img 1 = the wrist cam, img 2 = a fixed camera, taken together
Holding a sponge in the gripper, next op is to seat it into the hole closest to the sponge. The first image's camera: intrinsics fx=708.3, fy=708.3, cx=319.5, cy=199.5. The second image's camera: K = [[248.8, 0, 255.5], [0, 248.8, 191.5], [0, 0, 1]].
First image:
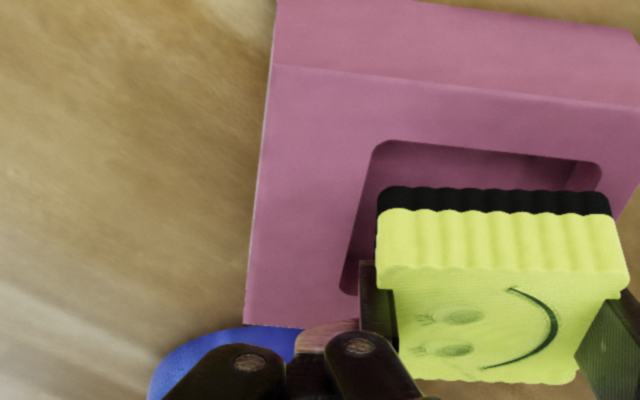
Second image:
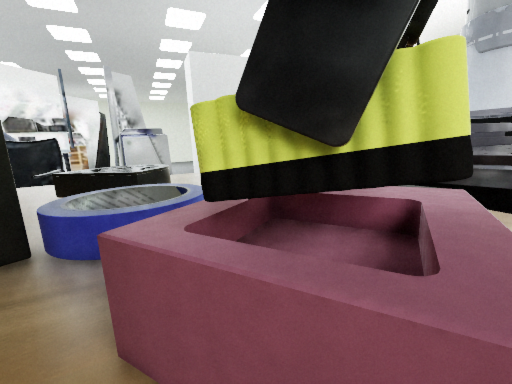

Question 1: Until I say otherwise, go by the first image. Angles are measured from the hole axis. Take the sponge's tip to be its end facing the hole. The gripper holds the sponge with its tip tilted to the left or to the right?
The tip is tilted to the right.
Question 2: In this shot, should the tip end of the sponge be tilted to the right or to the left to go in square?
It should be tilted to the left.
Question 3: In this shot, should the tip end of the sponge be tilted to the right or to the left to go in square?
It should be tilted to the left.
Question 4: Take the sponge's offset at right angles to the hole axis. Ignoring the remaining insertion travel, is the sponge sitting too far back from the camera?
No.
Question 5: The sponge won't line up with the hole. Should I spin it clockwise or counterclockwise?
Spin it 9° clockwise.
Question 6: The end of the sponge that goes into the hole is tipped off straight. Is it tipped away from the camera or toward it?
toward
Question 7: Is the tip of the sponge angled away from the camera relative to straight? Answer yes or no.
no
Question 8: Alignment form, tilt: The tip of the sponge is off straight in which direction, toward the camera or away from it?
The tip is off straight by 6° toward the camera.
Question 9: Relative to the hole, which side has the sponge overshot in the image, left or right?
Right
